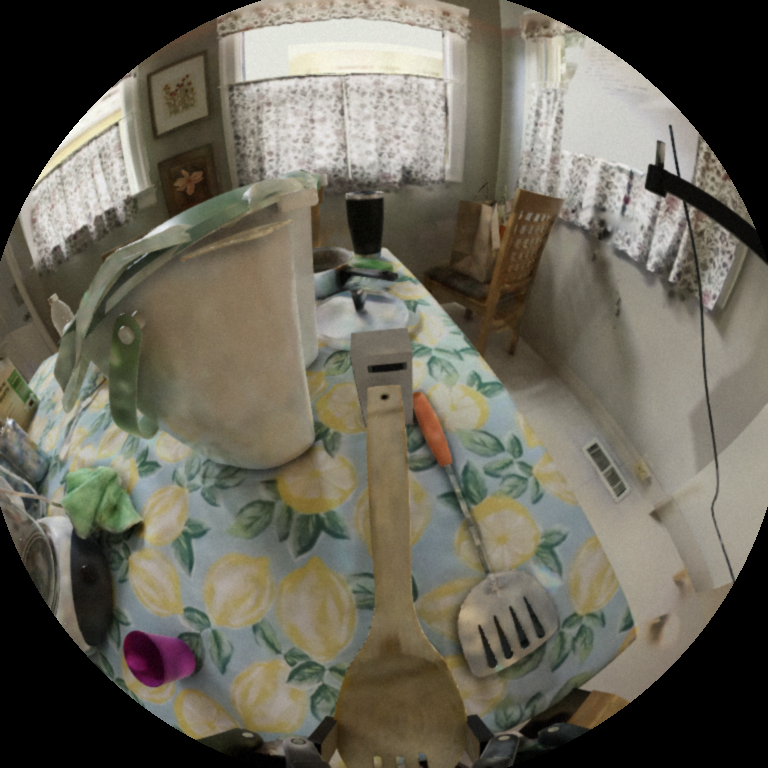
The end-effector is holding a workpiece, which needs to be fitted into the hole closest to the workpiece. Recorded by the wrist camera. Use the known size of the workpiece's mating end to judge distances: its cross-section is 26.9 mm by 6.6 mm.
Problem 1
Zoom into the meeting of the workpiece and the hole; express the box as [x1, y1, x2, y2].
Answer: [310, 330, 480, 500]
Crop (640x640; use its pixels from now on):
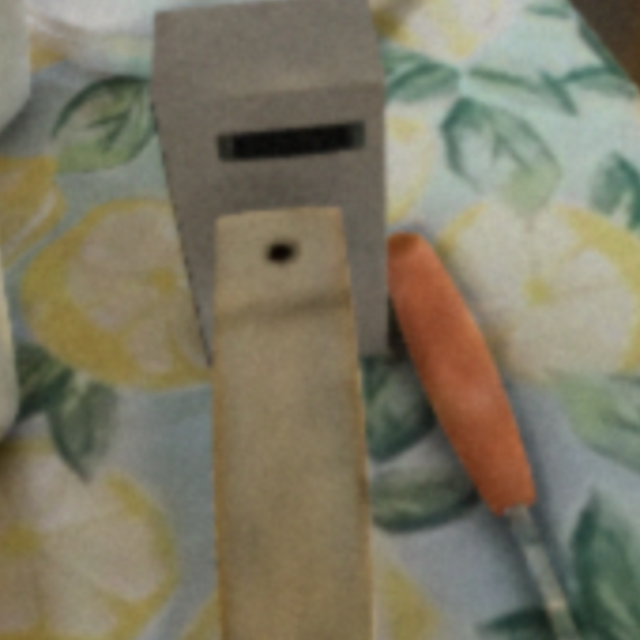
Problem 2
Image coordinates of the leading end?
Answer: [277, 217]
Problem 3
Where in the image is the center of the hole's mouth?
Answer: [291, 142]
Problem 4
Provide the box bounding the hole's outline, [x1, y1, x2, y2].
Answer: [228, 125, 353, 158]
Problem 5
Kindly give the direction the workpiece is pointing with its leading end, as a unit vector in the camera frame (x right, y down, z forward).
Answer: [-0.04, -0.70, 0.72]
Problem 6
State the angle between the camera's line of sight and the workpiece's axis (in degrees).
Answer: 45 degrees
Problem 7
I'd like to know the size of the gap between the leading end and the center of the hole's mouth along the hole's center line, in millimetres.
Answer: 20.1 mm
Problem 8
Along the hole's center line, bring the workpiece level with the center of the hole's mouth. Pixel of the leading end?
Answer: [272, 152]
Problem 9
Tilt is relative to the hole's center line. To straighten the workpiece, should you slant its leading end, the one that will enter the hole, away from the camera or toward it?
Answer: toward
